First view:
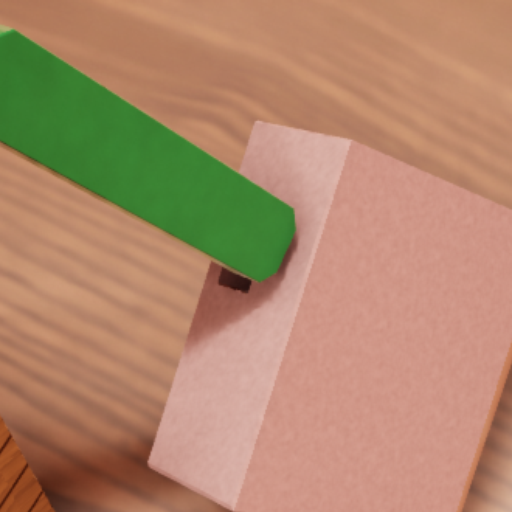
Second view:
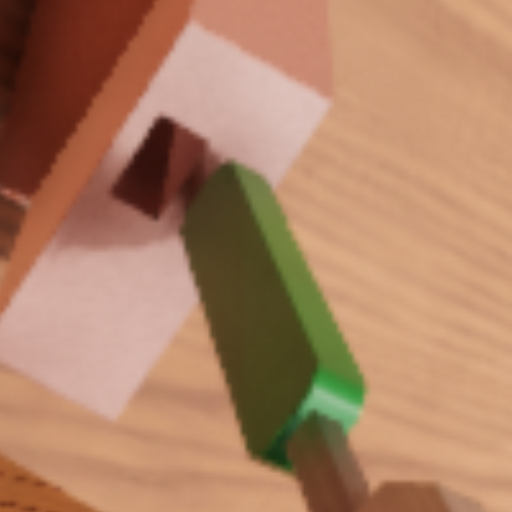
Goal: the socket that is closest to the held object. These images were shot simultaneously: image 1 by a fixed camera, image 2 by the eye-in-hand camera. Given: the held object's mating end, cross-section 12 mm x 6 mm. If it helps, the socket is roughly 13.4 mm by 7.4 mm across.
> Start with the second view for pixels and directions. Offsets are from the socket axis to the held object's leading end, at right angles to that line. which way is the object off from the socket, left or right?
right

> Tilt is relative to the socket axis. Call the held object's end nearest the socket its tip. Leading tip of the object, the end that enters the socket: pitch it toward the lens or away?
Toward the lens

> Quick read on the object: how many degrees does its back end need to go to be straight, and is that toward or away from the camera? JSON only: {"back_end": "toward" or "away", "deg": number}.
{"back_end": "away", "deg": 4}

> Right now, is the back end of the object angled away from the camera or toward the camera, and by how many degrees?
Toward the camera, 4 degrees

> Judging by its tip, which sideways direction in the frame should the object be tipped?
Right

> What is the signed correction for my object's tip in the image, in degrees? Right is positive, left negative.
10°

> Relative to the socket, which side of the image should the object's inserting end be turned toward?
Right

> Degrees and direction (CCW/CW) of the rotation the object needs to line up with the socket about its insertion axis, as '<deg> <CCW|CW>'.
3 CCW

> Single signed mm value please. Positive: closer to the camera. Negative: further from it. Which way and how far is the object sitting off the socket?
-2.1

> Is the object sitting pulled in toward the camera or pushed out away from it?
Pushed out away from the camera, 2.1 mm.

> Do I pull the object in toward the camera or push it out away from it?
Pull it in toward the camera, 2.1 mm.
